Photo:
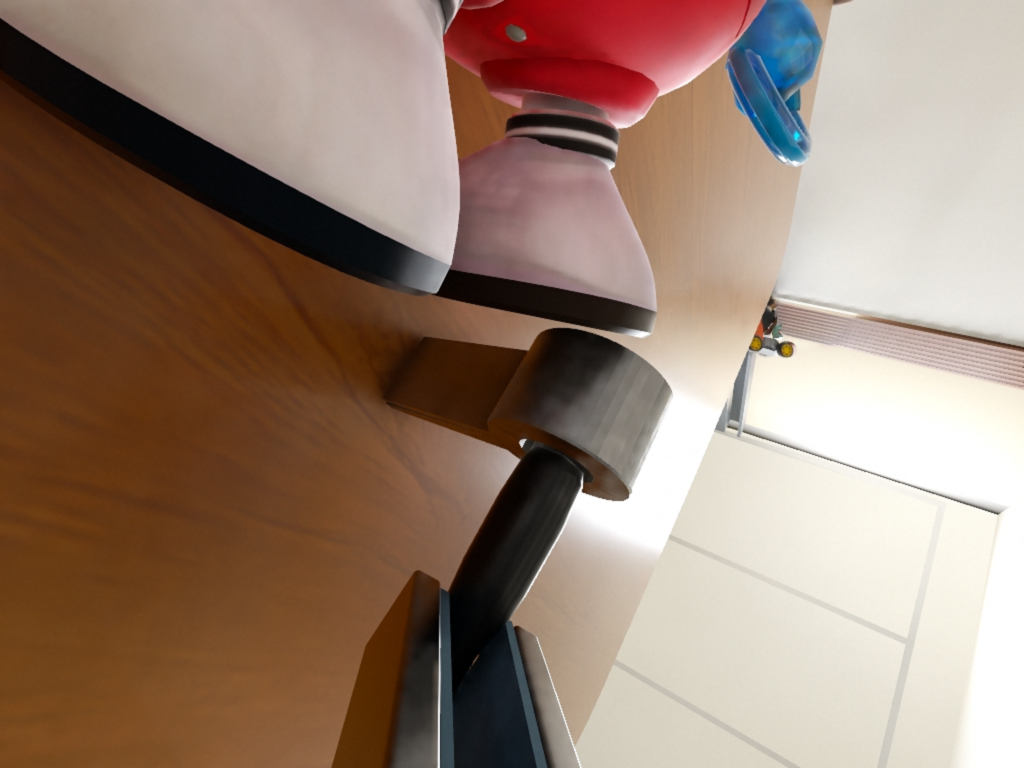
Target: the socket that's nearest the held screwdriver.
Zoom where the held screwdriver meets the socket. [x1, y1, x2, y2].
[260, 298, 730, 768]
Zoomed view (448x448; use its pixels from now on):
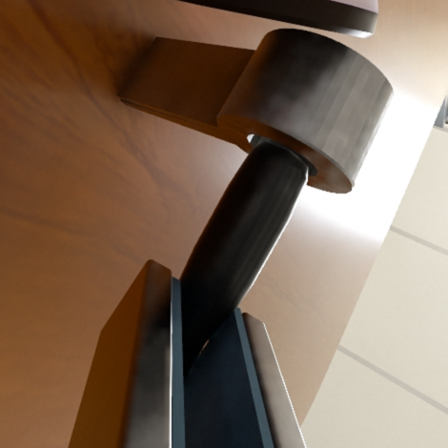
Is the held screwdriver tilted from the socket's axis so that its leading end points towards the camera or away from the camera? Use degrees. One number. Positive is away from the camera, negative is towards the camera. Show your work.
If it were straight, the held screwdriver would be seen about 75° from end-on
It's seen about 86° from end-on
Its back end leans 86 - 75 = 11° away from the camera, so its leading end points towards the camera
Answer: -11
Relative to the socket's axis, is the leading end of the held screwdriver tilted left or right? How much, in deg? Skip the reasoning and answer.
2° right
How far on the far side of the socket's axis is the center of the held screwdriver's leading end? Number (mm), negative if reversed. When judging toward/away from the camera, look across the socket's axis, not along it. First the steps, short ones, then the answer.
Leading end at (288, 149), socket at (282, 155)
Gap along the axis ≈ 1.5 mm
Pushed straight in, it lands at (291, 143)
Its miss has a component of 14.9 px towards the camera
Scale that way ≈ 1.09 px/mm
Offset = 14.9 / 1.09 = 13.7 mm
Answer: -13.7
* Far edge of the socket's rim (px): (277, 164)
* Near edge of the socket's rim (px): (286, 146)
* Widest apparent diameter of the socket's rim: 80 px
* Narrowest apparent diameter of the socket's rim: 20 px
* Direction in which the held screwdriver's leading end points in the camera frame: [0.50, -0.85, 0.15]
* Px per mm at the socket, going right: 4.0
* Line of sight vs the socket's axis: 76°
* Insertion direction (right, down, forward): [0.48, -0.81, 0.33]
